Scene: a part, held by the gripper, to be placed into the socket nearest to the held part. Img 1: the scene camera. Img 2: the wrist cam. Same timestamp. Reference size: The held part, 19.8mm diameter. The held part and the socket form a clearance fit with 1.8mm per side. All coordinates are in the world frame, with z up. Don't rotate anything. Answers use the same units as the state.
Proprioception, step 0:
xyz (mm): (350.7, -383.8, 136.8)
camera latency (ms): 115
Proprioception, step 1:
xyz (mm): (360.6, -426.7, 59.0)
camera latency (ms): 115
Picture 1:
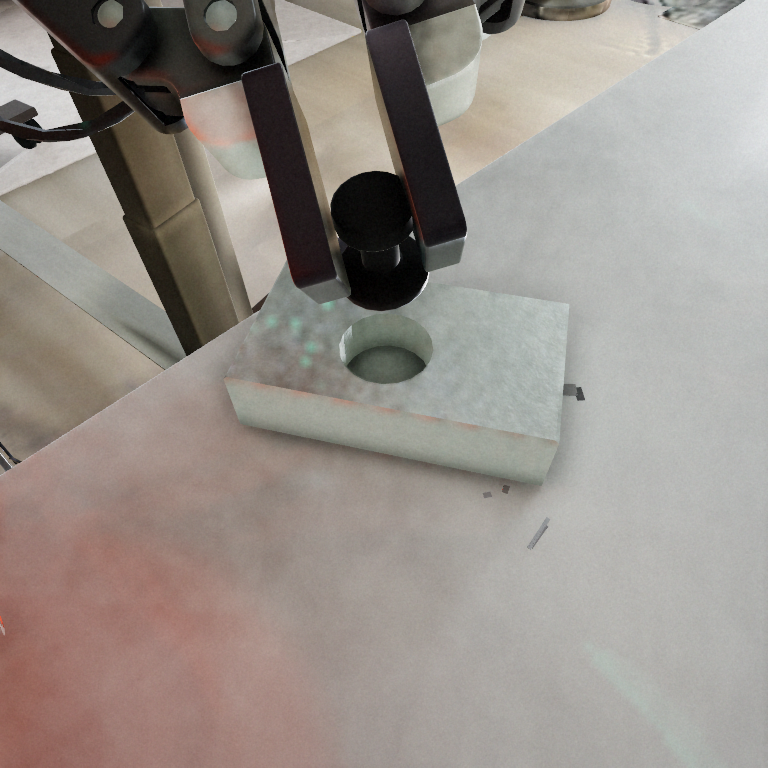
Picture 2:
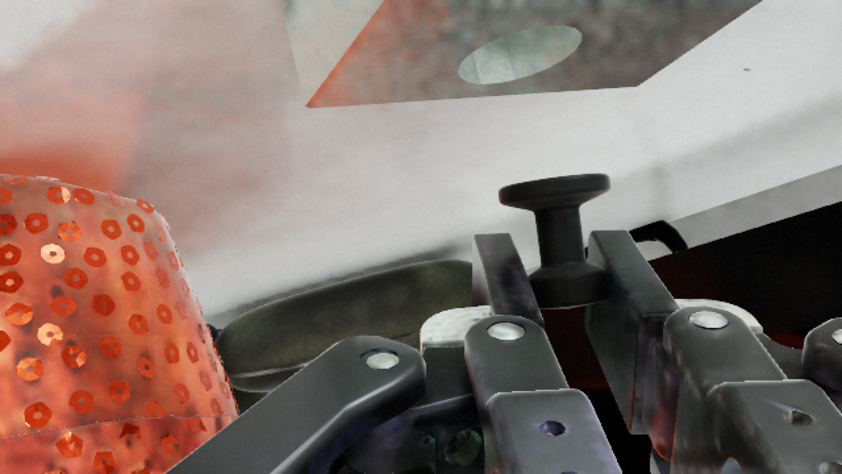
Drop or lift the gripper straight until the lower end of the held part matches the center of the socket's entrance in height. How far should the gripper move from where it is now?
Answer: (0.0, 0.0, -24.1)
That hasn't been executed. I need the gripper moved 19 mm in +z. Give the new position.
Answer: (360.6, -426.7, 78.0)
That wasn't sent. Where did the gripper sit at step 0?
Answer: (350.7, -383.8, 136.8)
